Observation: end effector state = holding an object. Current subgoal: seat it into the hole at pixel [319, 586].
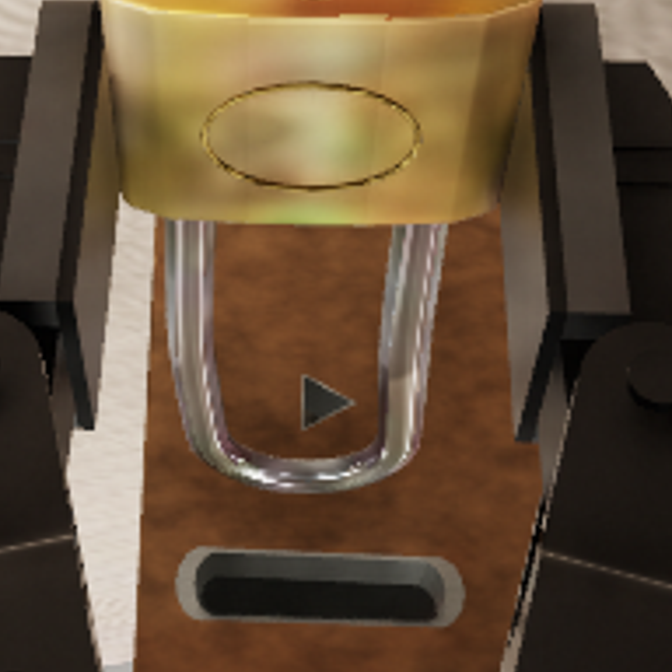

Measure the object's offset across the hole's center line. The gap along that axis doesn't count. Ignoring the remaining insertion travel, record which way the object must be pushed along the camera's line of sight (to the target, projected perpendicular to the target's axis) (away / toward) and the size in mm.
Toward, 10.9 mm
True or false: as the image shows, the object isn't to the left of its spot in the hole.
False
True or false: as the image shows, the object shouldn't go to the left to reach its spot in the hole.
True
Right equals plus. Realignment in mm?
3.4 mm
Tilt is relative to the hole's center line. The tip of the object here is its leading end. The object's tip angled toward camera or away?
toward
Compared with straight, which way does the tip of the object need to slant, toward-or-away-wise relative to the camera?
Away from the camera
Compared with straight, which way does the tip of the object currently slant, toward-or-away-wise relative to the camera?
Toward the camera
